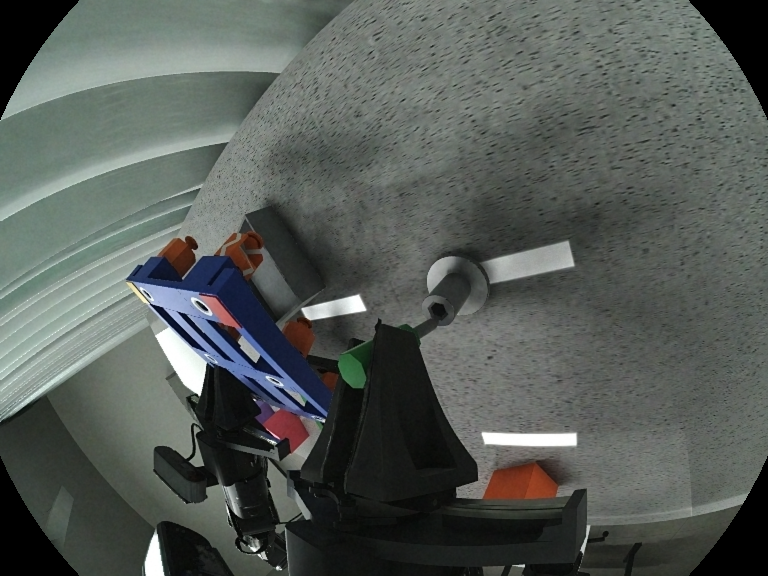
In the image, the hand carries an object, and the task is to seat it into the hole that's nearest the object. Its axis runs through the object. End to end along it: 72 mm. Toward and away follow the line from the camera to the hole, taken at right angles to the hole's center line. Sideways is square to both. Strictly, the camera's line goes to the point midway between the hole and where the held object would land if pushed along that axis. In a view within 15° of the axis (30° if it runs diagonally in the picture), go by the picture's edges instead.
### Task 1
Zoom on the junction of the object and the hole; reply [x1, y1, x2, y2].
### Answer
[380, 290, 480, 390]
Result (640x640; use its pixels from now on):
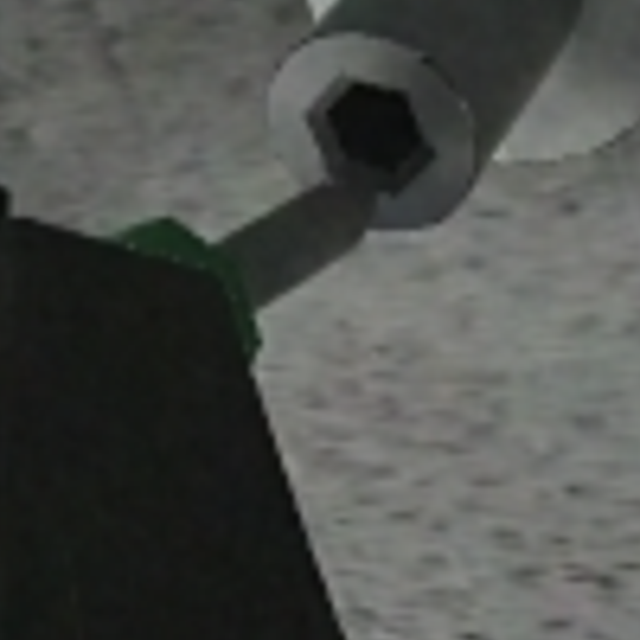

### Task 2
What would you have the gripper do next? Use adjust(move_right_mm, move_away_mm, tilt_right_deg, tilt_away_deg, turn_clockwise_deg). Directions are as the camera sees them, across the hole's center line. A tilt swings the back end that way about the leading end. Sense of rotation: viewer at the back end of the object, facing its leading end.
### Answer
adjust(-3.4, -2.3, 12, 7, 0)
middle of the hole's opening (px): (369, 135)
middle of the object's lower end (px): (367, 196)
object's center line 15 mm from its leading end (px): (284, 248)
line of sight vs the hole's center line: 39°
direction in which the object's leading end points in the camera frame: [0.63, -0.21, 0.75]
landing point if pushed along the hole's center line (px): (386, 172)
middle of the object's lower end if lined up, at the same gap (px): (350, 159)
